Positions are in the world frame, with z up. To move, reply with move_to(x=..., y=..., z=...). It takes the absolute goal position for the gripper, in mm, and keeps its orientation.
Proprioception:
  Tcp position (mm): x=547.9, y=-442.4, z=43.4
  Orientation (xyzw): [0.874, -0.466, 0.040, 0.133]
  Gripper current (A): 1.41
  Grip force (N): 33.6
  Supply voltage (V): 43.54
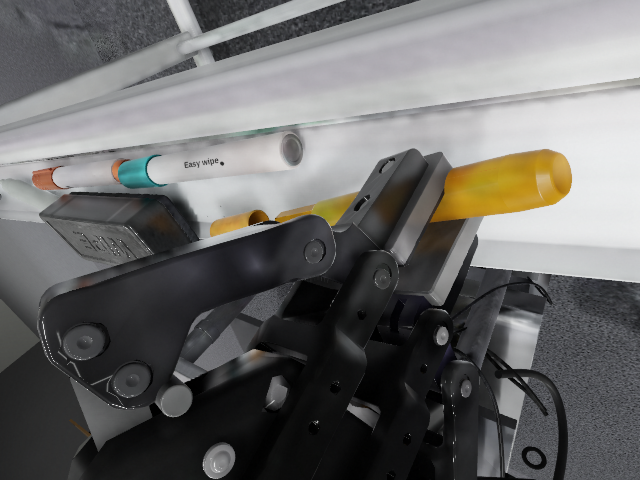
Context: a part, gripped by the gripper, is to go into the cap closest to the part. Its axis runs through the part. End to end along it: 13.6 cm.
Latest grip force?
33.6 N
